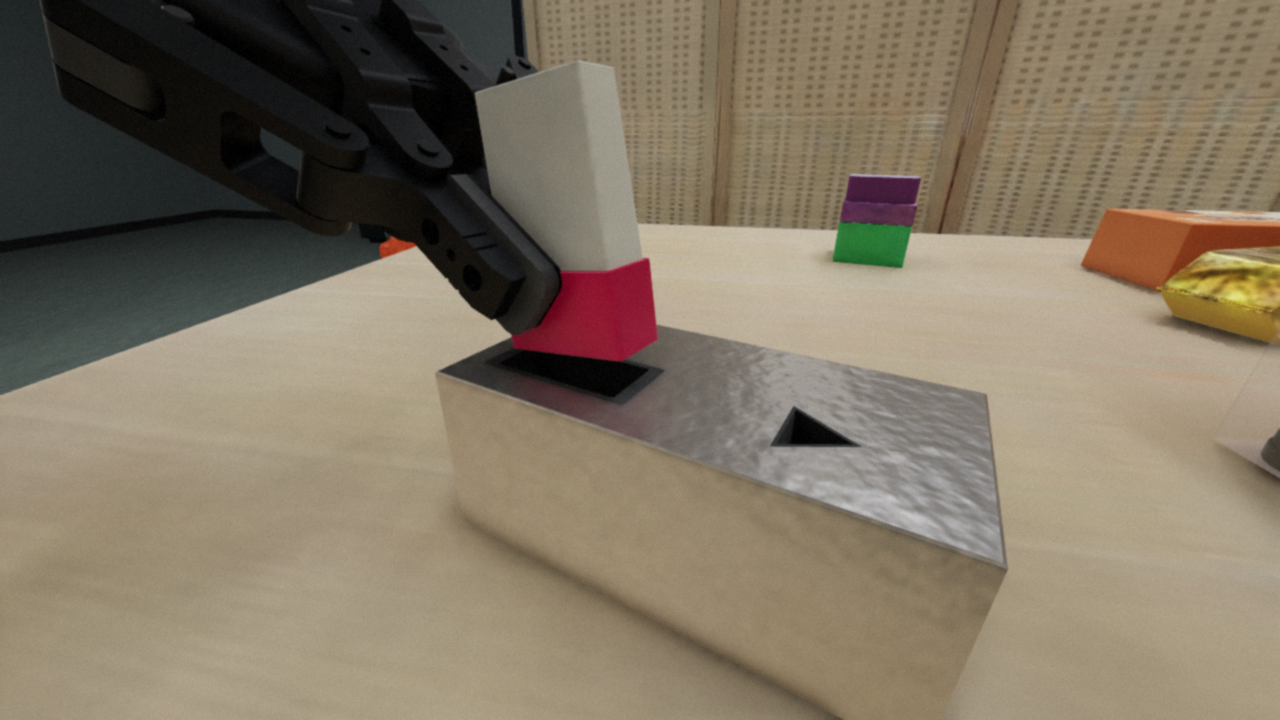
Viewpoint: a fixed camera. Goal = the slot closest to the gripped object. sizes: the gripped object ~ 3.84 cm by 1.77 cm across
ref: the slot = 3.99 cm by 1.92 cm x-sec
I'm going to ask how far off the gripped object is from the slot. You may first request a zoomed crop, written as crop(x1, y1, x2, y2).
crop(380, 70, 840, 530)
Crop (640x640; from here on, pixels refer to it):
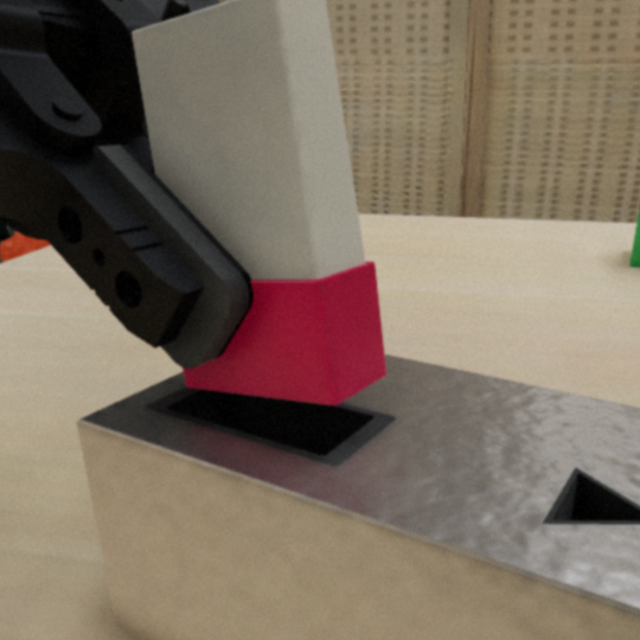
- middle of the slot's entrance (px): (268, 412)
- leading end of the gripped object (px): (283, 381)
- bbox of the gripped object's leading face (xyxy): [184, 362, 388, 406]
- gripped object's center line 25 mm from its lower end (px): (263, 255)
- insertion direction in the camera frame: [0.00, 0.91, 0.42]
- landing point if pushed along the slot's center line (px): (285, 416)
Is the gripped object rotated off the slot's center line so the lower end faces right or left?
right
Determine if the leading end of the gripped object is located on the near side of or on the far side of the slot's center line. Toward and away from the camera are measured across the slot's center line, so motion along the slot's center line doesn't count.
near side
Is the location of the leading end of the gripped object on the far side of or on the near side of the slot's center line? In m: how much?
0.0024 m to the near side
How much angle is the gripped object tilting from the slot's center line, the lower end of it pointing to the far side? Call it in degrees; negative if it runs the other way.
-6
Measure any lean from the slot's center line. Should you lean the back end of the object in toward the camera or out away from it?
toward
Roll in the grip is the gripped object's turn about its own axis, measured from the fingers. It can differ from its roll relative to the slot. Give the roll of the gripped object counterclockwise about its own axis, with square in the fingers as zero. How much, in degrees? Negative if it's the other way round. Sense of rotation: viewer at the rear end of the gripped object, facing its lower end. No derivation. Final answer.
-2
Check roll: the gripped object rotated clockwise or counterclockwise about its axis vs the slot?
clockwise
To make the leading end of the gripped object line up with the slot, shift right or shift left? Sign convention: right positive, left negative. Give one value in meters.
-0.0033
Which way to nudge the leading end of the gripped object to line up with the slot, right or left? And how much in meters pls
0.0033 m left
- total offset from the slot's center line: 0.0041 m
